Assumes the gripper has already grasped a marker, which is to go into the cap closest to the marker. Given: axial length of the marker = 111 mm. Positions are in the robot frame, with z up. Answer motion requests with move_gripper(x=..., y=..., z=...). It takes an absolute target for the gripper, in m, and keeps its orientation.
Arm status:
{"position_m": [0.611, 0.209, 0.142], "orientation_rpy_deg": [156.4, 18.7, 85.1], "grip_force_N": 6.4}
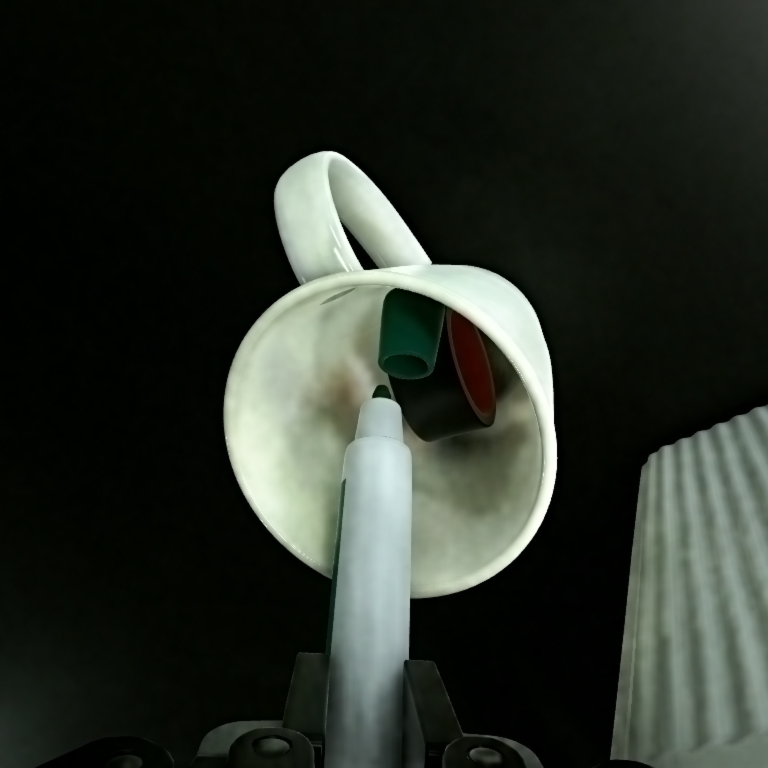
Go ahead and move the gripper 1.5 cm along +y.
move_gripper(x=0.611, y=0.224, z=0.142)
